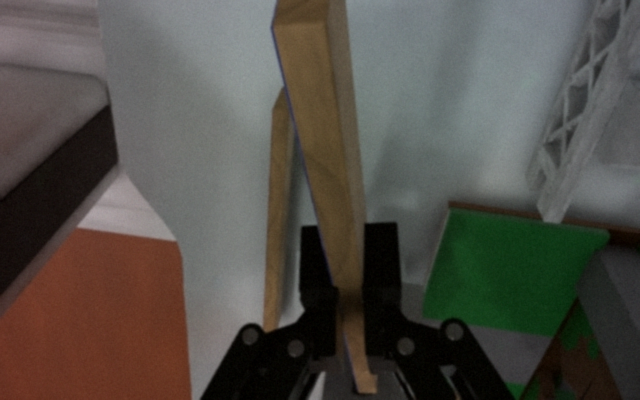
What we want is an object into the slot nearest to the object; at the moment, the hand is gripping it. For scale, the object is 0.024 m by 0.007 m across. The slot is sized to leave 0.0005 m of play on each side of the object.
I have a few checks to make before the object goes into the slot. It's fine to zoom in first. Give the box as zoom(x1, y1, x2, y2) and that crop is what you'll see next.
zoom(320, 180, 540, 400)
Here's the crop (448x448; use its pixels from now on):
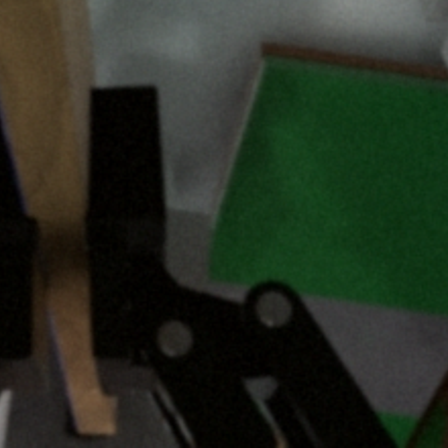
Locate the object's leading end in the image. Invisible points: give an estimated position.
(97, 365)
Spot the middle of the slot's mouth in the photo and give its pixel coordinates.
(92, 369)
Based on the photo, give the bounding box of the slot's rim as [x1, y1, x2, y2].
[63, 300, 119, 442]
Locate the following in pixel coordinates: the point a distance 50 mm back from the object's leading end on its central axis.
(79, 246)
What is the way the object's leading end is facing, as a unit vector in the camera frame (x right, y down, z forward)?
[0.13, 0.59, 0.80]
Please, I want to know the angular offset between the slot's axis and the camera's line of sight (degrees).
8 deg
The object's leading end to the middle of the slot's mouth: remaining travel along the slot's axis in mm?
Can't tell exactly from nearly end-on: roughly 0 to 15 mm. A look from the side would settle it.
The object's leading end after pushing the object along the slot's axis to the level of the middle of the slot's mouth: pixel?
(91, 370)
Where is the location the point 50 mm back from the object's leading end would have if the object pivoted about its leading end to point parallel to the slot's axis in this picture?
(139, 335)
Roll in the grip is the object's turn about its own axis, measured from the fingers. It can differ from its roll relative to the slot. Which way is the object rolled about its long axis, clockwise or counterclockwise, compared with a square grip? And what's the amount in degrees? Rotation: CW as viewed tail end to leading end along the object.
Clockwise, 3 deg
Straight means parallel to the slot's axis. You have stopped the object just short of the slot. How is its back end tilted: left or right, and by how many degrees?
Left, 9°
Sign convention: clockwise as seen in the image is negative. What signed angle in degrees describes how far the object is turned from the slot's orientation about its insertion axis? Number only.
5
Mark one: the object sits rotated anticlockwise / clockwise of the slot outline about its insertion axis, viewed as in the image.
anticlockwise
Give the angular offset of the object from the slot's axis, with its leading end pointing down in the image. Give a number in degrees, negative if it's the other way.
14
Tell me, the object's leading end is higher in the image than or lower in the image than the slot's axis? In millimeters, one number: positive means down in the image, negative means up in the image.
0.1
